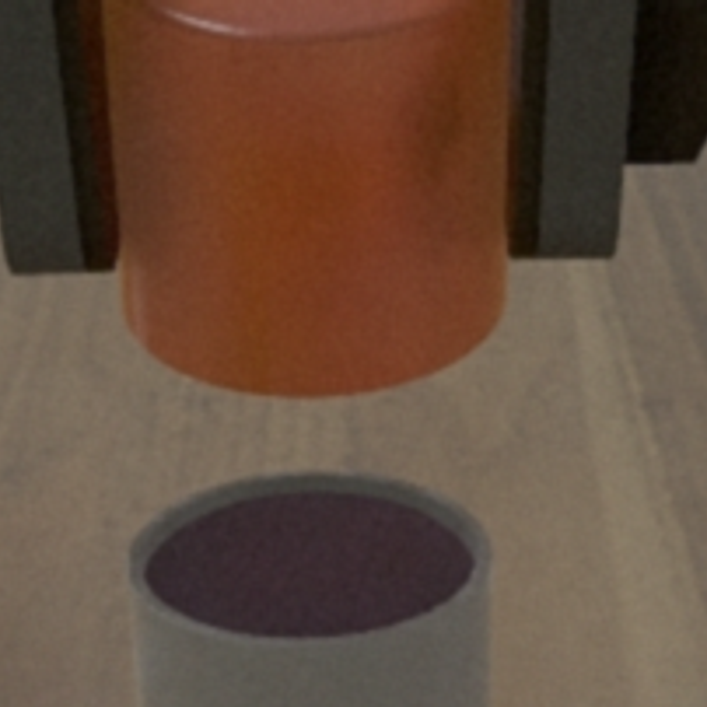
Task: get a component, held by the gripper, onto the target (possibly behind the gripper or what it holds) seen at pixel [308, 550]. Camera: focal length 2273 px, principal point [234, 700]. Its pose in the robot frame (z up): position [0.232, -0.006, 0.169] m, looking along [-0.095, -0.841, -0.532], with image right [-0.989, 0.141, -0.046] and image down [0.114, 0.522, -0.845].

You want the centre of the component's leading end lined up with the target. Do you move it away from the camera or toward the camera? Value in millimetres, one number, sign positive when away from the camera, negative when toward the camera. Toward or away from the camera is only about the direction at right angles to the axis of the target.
-16
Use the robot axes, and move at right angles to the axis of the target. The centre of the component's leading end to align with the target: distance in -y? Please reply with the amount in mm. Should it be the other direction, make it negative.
-15
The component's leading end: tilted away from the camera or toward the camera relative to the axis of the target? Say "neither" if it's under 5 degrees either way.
Away
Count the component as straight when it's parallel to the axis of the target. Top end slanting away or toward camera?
toward
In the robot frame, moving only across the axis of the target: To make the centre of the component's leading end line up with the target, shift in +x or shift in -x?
+x
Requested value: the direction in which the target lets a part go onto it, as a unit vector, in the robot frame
[0.00, 0.00, -1.00]
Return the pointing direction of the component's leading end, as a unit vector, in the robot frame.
[-0.02, -0.14, -0.99]
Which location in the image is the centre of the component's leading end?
[313, 294]
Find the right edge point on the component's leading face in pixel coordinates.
[506, 287]
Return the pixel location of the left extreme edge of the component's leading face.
[122, 301]
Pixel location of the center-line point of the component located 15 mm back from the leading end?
[308, 97]
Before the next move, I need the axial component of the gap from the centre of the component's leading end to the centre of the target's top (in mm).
12 mm
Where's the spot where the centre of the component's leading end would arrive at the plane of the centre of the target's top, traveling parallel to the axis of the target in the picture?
[318, 447]
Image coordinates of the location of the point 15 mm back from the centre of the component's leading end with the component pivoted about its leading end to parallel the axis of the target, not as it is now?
[307, 85]
